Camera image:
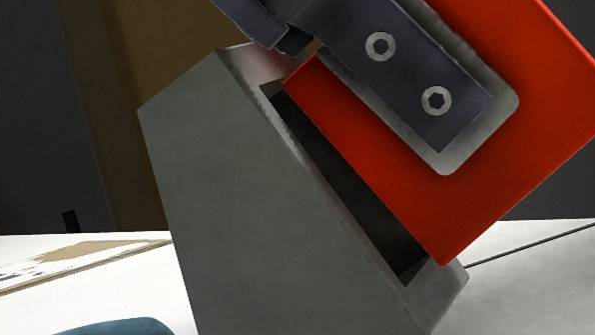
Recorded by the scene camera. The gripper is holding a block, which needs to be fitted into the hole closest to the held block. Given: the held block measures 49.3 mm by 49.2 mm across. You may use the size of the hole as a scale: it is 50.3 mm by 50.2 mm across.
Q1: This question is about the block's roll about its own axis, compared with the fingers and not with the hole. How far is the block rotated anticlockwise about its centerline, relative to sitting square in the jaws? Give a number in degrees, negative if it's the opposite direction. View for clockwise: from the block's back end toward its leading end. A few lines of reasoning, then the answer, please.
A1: Across its leading end, its midline runs from (299, 82) to (452, 255)
Square in the fingers, that would run from (297, 83) to (452, 251)
So it's rolled about 10° clockwise
Final answer: -10
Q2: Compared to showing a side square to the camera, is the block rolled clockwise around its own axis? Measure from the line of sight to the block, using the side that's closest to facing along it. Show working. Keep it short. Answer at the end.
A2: Across its leading end, its midline runs from (299, 82) to (452, 255)
Square to the camera, that would run from (299, 82) to (452, 254)
So it's rolled about 2° clockwise
Final answer: yes
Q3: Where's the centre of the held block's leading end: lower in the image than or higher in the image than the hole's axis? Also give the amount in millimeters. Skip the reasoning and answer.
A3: lower, 2.2 mm
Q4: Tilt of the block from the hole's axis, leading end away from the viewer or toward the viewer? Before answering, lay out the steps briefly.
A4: Leading end at (375, 168)
30 mm back along its center line: (480, 74)
If it were straight, that would be at (488, 85)
The difference has a component of 1.2 px away from the viewer
At about 0.62 px/mm, that's 1.2 / 0.62 = 1.9 mm
Its back end leans asin(1.9 / 30) = 4° that way, so its leading end points toward the viewer
Final answer: toward
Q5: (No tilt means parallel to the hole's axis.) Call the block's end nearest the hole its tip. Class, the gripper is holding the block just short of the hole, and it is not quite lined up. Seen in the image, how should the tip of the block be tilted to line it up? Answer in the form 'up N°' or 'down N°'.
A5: up 5°
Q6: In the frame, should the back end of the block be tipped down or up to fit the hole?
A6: down
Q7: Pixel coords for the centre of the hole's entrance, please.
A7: (353, 171)
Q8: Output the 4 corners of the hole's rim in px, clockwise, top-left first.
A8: (257, 85), (308, 68), (438, 247), (405, 288)
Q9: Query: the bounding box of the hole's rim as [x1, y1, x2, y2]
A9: [257, 68, 438, 288]
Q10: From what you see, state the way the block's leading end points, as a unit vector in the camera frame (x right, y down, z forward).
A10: [-0.73, 0.66, 0.17]
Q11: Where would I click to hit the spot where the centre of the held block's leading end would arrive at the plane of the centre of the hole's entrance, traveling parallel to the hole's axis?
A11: (359, 179)
